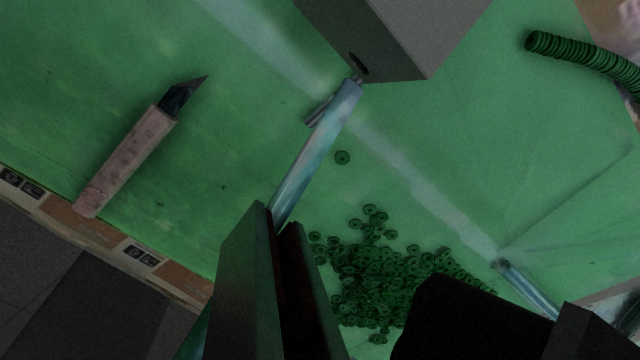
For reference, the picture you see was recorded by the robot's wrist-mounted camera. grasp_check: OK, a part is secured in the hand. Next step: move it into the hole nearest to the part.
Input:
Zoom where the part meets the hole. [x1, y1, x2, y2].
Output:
[270, 0, 420, 150]
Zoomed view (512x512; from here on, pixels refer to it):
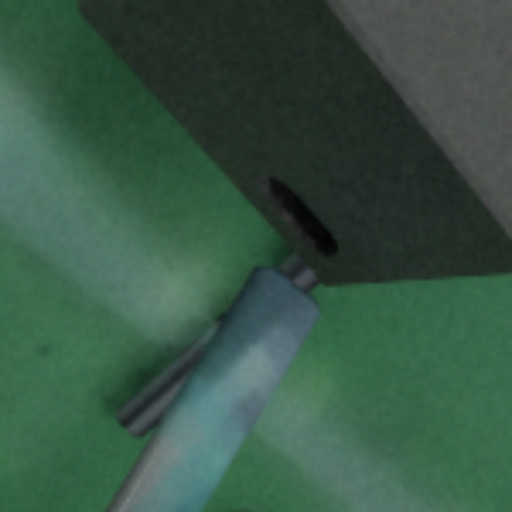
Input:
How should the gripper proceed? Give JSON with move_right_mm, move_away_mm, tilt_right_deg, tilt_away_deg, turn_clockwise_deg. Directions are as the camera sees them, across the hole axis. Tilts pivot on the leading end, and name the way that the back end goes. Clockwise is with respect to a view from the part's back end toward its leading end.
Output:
{"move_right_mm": -4.0, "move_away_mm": -0.2, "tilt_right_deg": -8, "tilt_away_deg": 0, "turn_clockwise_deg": 0}
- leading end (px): [290, 286]
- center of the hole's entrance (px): [298, 216]
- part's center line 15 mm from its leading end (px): [217, 405]
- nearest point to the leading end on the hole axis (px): [262, 260]
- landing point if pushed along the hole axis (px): [326, 242]
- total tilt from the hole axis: 8°
